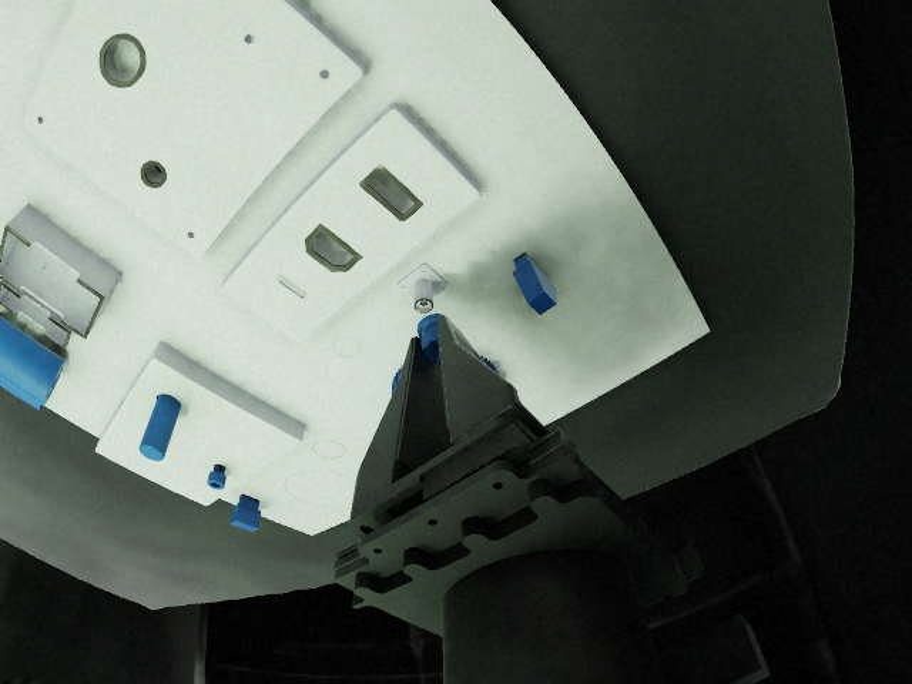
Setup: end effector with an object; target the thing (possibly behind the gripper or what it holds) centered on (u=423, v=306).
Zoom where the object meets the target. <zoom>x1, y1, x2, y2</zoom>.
<zoom>370, 280, 520, 430</zoom>
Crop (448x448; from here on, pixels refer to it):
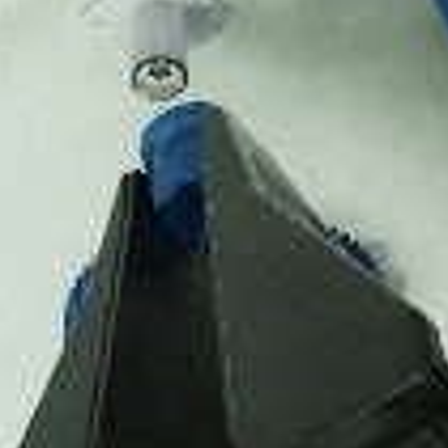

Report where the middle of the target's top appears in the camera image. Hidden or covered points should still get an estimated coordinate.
[159, 80]

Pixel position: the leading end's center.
[190, 140]

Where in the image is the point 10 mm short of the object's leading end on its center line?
[202, 186]

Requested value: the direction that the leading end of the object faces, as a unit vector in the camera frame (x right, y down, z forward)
[-0.20, -0.65, 0.73]

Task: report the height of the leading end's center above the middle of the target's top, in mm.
11

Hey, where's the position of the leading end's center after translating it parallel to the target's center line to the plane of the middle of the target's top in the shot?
[187, 89]

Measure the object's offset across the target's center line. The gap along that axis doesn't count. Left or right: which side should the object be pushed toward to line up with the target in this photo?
left

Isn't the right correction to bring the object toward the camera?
Yes

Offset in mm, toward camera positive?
-2 mm

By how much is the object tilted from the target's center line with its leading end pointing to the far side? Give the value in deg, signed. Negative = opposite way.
3
